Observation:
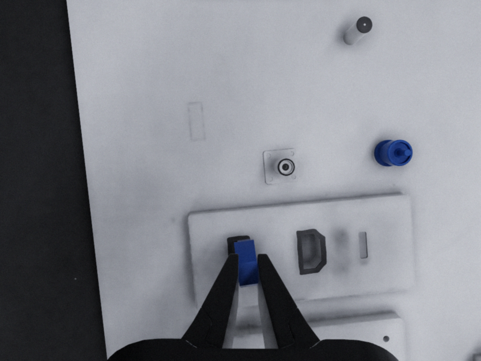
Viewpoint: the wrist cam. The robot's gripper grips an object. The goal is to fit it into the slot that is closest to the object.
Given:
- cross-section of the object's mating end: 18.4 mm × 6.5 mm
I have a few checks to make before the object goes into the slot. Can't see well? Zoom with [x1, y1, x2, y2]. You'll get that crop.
[200, 220, 300, 320]
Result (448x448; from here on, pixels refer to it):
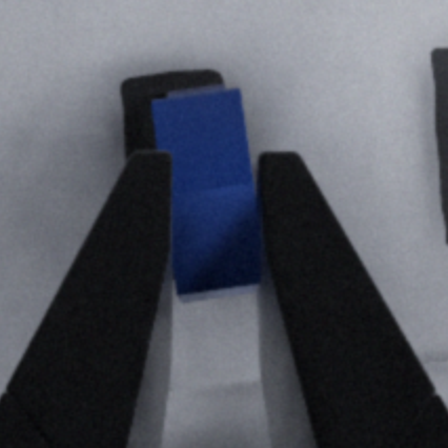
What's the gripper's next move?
Swing the object's back end 3° to the right, pivoting on its leading end. Roll it 4° clockwise, as seen from its back end. Shift the object 3 mm to the left and 1 mm further from the camera. Then push it straight in.
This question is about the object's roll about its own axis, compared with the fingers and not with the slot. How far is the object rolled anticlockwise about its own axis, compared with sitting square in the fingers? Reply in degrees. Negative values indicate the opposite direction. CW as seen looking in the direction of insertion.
9
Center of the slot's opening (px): [179, 175]
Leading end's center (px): [208, 168]
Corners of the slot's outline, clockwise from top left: [139, 95], [205, 88], [219, 255], [154, 261]
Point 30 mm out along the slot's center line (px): [197, 261]
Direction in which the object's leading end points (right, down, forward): [0.00, -0.04, 1.00]
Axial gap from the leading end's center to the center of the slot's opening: 5 mm
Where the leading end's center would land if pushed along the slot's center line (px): [205, 156]
